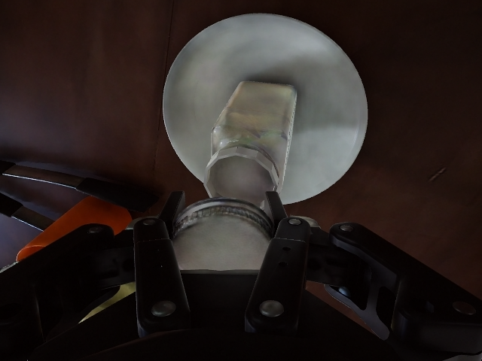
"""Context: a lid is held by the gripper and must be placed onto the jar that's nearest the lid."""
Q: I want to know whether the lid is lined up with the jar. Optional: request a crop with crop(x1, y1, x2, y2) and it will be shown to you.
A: crop(140, 130, 320, 310)
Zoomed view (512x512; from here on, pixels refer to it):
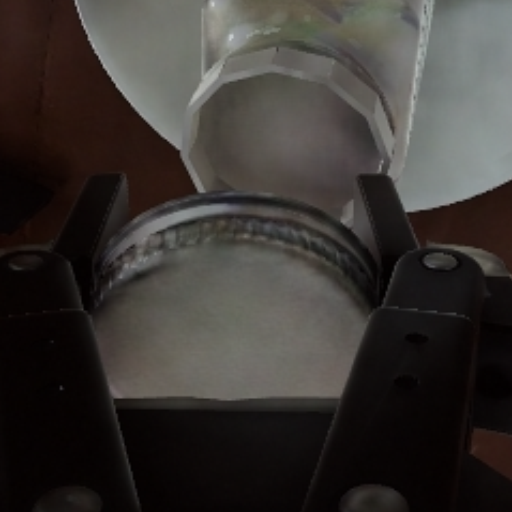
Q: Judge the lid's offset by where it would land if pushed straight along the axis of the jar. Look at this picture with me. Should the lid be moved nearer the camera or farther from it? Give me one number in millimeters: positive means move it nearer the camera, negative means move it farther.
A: +1.5 mm
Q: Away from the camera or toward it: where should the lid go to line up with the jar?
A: Toward it
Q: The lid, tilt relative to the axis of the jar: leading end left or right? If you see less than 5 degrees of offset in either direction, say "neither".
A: left
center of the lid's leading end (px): (237, 303)
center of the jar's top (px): (282, 158)
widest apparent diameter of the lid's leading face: 294 px
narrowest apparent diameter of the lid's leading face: 215 px
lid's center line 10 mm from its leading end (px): (234, 353)
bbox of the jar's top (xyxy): [180, 66, 388, 240]
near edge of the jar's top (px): (311, 72)
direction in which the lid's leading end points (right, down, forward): [0.00, -0.57, 0.82]
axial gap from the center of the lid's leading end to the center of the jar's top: 36.2 mm
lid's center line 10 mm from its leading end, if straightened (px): (221, 352)
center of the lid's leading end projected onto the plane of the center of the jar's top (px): (283, 165)
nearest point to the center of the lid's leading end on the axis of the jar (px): (236, 296)
